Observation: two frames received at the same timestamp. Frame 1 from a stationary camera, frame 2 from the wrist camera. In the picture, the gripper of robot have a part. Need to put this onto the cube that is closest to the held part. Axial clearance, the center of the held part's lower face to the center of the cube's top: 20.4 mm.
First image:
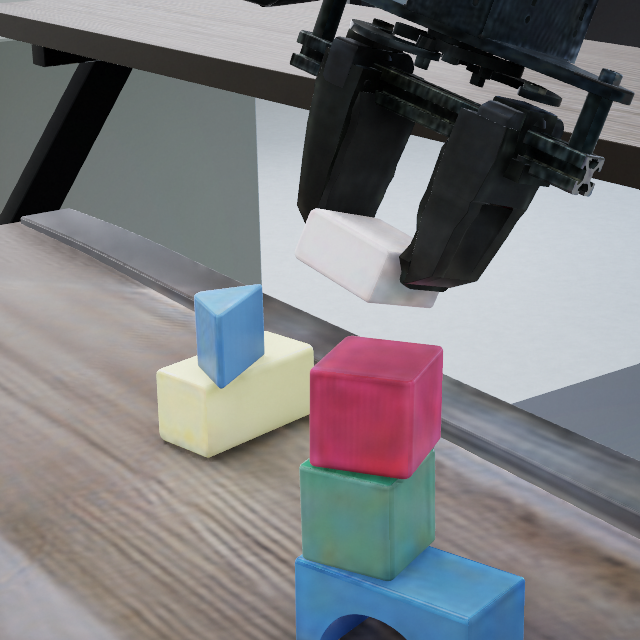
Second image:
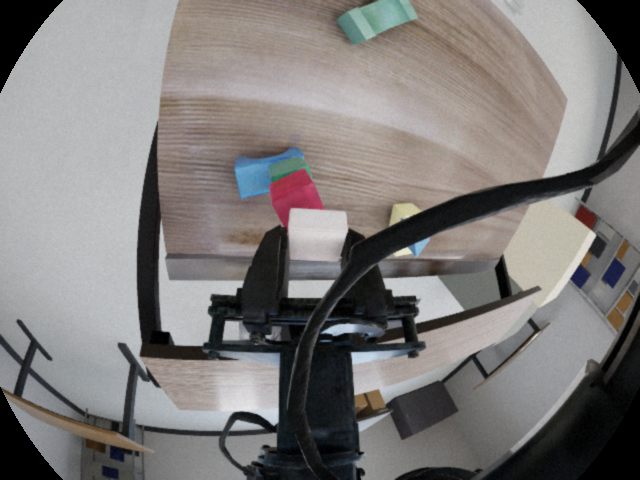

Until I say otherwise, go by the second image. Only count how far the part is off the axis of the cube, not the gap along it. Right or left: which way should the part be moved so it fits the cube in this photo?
left

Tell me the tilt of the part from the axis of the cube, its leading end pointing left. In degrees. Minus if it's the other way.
-19

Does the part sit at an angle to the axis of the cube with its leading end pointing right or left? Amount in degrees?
right, 19°

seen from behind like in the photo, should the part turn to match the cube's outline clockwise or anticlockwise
anticlockwise

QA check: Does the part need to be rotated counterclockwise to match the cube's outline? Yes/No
Yes

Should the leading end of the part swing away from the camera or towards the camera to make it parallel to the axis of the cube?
away

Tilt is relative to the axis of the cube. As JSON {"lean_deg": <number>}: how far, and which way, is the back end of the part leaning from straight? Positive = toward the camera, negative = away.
{"lean_deg": -12}
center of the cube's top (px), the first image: (377, 356)
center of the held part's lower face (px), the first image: (362, 283)
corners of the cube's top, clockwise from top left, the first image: (307, 369), (346, 333), (444, 344), (411, 381)
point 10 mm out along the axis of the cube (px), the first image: (377, 322)
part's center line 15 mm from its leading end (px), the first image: (382, 233)
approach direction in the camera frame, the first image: [0.02, 0.94, 0.33]
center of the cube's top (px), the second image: (301, 211)
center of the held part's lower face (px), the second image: (316, 226)
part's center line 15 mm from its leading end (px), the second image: (315, 247)
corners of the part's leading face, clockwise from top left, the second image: (289, 207), (346, 210), (338, 242), (290, 239)
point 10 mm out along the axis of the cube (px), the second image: (304, 218)
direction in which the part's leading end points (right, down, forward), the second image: [0.00, -0.80, 0.60]
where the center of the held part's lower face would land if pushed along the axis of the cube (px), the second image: (308, 209)
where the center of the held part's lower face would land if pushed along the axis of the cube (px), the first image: (363, 352)

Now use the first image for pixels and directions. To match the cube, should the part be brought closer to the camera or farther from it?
Closer
